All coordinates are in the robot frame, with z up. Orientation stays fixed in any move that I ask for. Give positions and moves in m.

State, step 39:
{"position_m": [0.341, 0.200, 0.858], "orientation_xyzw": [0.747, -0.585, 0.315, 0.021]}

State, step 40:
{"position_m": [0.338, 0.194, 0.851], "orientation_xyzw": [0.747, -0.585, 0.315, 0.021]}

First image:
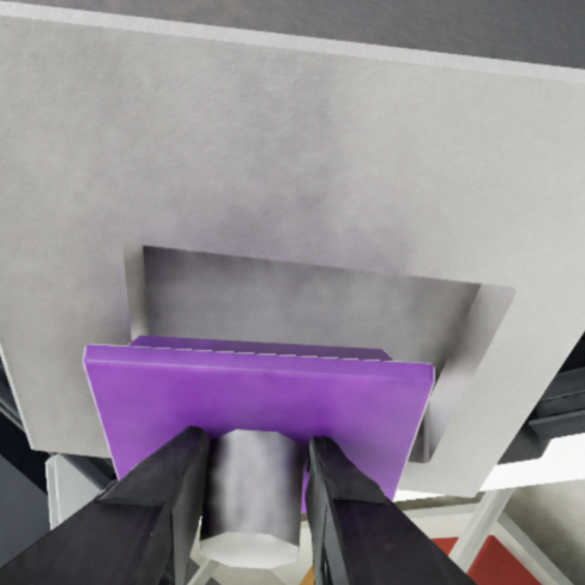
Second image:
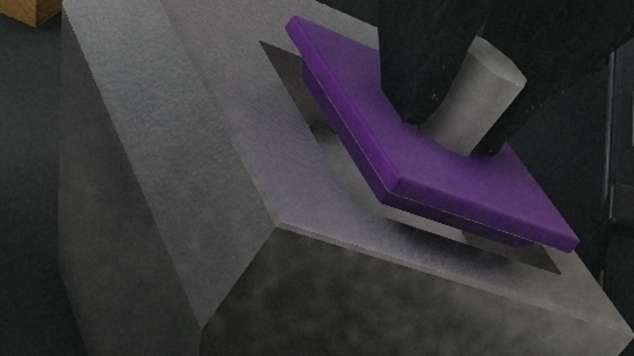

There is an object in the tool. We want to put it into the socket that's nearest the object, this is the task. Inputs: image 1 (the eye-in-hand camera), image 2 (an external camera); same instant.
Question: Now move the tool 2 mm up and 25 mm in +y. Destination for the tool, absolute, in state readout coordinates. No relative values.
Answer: [0.338, 0.219, 0.853]
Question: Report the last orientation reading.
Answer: [0.747, -0.585, 0.315, 0.021]
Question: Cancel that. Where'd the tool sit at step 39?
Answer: [0.341, 0.200, 0.858]
